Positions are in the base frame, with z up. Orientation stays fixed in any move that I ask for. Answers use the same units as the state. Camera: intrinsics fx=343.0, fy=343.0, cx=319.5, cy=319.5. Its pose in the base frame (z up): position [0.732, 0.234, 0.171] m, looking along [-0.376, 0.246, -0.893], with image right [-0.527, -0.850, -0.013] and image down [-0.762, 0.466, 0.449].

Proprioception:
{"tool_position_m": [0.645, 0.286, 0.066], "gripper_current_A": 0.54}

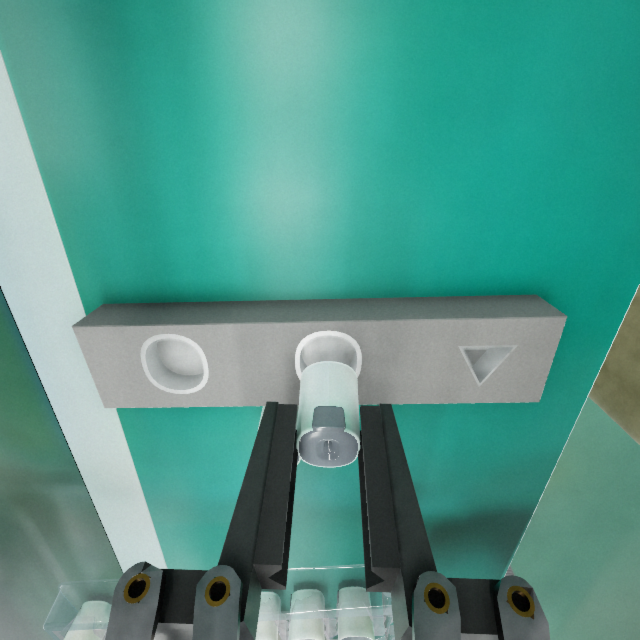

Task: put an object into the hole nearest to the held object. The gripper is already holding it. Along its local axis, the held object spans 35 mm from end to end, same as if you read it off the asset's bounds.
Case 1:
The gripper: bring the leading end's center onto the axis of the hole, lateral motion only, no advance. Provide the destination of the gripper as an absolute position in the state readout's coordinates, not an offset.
[0.649, 0.284, 0.066]
